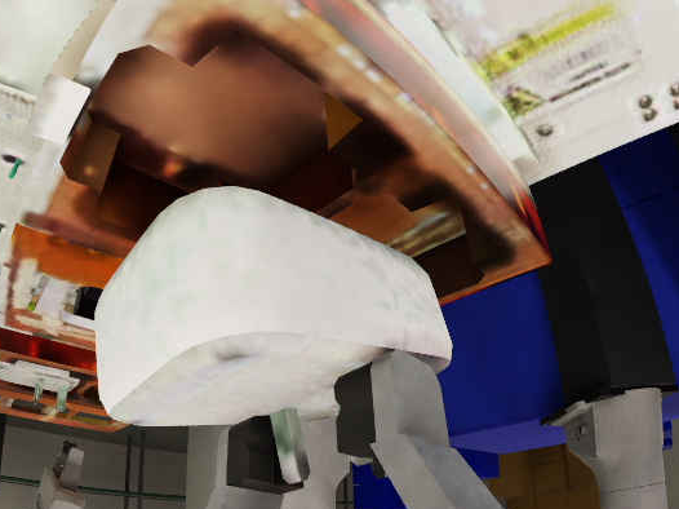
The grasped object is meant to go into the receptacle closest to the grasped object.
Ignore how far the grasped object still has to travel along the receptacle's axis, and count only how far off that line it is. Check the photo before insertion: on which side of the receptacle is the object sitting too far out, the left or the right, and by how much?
The right, 21.2 mm

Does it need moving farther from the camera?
Yes.

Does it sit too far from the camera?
No.

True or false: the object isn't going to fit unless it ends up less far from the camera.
False

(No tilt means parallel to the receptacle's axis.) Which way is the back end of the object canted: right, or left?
It's canted right.
